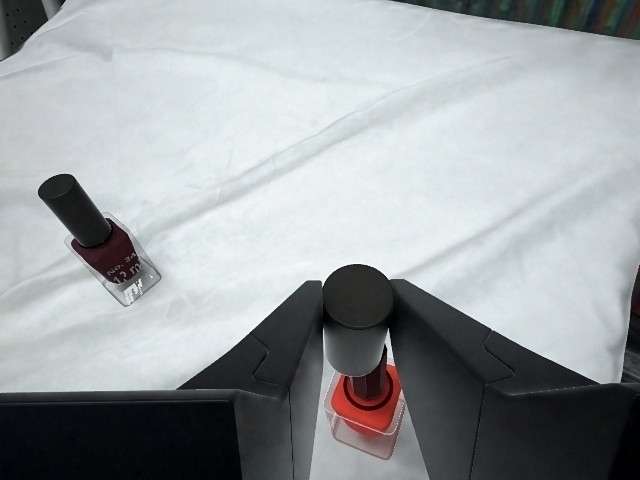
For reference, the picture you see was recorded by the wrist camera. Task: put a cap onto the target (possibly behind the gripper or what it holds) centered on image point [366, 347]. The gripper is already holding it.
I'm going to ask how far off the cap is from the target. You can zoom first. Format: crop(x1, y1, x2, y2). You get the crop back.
crop(250, 240, 420, 410)
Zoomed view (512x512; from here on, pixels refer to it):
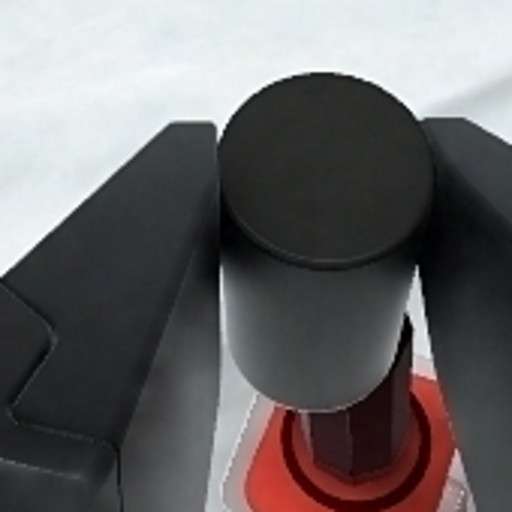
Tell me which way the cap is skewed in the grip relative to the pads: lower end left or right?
right
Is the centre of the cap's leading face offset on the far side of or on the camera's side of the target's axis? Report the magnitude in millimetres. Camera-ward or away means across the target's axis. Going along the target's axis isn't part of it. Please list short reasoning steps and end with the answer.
Lower end at (311, 327), target at (351, 324)
Gap along the axis ≈ 6.2 mm
Pushed straight on, it lands at (314, 353)
Its miss has a component of 27.1 px towards the camera
Scale that way ≈ 9.24 px/mm
Offset = 27.1 / 9.24 = 2.9 mm
Answer: 2.9 mm to the camera's side
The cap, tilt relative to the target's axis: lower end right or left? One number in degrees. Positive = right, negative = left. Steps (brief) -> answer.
Lower end at (311, 327)
30 mm back along its center line: (322, 190)
If it were straight, that would be at (296, 166)
The difference has a component of 25.0 px right
At about 12.64 px/mm, that's 25.0 / 12.64 = 2.0 mm
Its top leans asin(2.0 / 30) = 4° that way, so its lower end points left
Answer: -4
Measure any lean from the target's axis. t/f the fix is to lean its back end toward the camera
false
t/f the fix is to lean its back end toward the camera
false
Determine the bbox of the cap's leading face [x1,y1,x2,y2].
[226, 247, 397, 413]
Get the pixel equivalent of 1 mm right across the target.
9.8
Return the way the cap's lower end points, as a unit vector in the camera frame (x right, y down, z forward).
[0.04, 0.57, 0.82]
